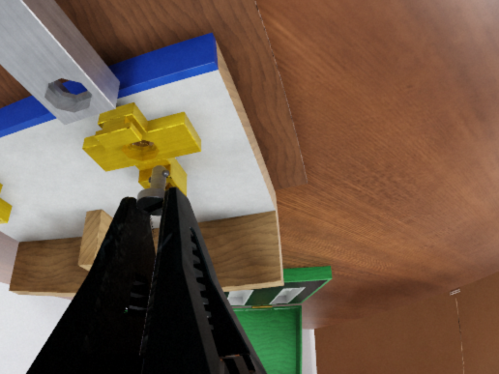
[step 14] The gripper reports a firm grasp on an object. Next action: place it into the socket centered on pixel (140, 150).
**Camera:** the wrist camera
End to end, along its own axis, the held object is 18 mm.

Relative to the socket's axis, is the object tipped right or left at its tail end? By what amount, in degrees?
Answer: 2° left

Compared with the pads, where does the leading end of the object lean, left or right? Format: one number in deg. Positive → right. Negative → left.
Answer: 3

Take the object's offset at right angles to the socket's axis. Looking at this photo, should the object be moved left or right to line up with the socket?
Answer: It should be moved left.

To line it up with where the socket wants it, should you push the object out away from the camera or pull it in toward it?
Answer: Push out

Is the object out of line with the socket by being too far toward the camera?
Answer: Yes

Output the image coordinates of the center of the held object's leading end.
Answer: (159, 167)

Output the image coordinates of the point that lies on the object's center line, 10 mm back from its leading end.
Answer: (157, 188)

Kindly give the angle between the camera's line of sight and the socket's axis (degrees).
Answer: 55

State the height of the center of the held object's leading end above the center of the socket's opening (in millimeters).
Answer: 9.9

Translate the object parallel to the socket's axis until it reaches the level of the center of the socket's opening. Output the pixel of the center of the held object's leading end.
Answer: (161, 147)

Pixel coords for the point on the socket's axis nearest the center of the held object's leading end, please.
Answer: (138, 170)

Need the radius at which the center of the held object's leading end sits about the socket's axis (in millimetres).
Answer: 9.2
